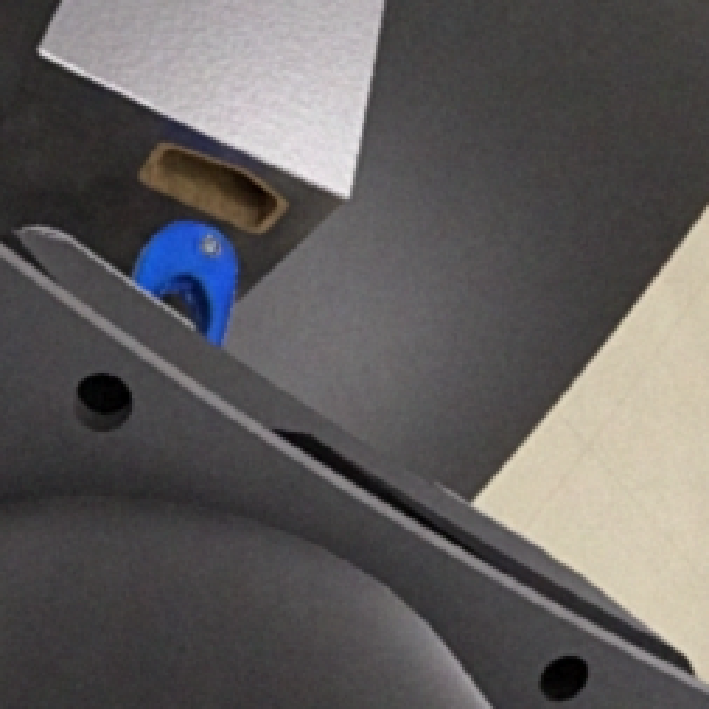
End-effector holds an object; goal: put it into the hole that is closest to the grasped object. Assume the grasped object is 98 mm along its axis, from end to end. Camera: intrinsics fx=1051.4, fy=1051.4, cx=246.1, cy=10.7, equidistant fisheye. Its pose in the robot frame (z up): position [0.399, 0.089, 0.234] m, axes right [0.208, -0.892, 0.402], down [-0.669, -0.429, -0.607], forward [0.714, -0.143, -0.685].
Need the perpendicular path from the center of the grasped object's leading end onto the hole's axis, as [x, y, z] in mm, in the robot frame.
[0.0, -0.3, 0.0]
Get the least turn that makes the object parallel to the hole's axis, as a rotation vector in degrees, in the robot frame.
[0, 5, 0]
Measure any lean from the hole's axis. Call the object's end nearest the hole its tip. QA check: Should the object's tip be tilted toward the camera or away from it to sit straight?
The tip should be tilted 5° away from the camera.
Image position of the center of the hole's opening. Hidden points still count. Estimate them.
(215, 187)
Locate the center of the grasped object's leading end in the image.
(200, 231)
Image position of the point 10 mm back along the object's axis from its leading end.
(186, 278)
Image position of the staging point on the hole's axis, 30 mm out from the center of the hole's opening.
(176, 321)
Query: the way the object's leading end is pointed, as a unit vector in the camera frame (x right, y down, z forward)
[0.23, -0.72, 0.66]
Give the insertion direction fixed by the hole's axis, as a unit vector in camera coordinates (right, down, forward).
[0.21, -0.67, 0.71]
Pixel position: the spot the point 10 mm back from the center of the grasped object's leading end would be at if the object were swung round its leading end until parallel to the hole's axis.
(187, 276)
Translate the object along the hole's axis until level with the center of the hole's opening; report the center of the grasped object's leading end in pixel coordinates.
(214, 186)
